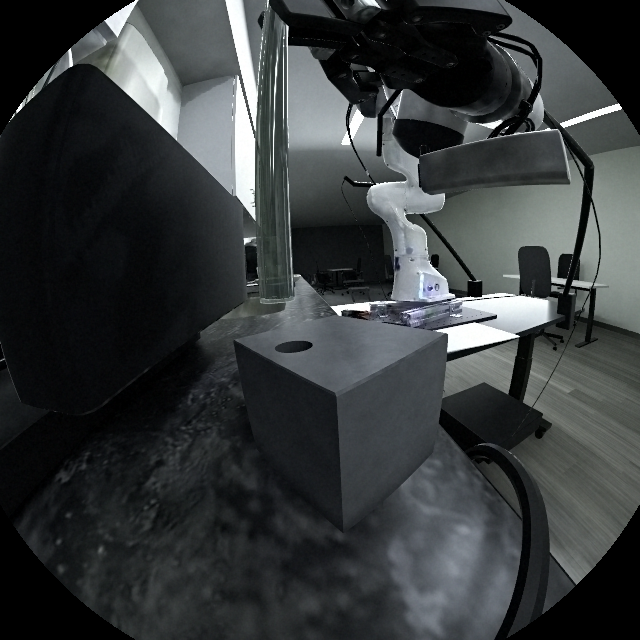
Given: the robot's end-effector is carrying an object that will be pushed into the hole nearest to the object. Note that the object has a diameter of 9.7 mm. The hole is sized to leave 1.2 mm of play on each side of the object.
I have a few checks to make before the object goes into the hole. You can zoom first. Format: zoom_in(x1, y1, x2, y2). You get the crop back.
zoom_in(130, 140, 410, 420)
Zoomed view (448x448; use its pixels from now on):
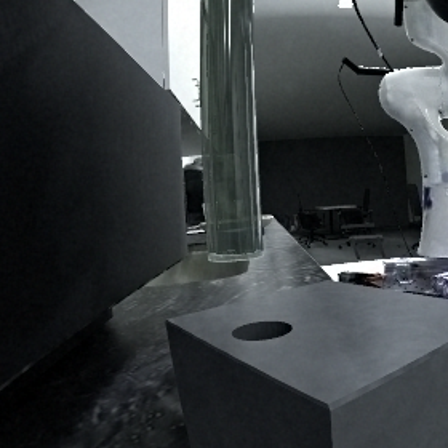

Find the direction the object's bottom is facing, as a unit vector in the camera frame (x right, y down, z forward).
[0.05, 0.98, 0.20]

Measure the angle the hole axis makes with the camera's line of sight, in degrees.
72°

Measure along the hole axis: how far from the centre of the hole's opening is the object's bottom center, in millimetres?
16 mm

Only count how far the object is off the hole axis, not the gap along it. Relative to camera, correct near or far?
Far

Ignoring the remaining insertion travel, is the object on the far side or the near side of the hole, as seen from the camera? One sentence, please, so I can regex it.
It is on the near side.

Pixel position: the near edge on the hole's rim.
(263, 340)

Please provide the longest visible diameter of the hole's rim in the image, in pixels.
61 px

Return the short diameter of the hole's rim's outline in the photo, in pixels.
19 px

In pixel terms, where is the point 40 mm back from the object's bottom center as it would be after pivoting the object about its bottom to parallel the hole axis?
(219, 36)

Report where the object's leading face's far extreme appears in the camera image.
(236, 254)

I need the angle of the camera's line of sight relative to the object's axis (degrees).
83°

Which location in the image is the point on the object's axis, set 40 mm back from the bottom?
(226, 36)

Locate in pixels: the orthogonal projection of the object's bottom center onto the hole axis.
(253, 250)

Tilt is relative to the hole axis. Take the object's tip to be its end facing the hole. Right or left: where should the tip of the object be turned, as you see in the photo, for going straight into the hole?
right

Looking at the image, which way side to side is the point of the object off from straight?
Left

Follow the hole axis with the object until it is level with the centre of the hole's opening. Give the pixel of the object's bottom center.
(246, 344)

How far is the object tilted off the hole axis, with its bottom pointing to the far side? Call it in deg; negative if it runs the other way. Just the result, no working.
0

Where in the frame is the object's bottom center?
(236, 257)

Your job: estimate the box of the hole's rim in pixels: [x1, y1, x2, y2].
[231, 321, 292, 340]

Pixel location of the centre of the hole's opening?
(261, 330)
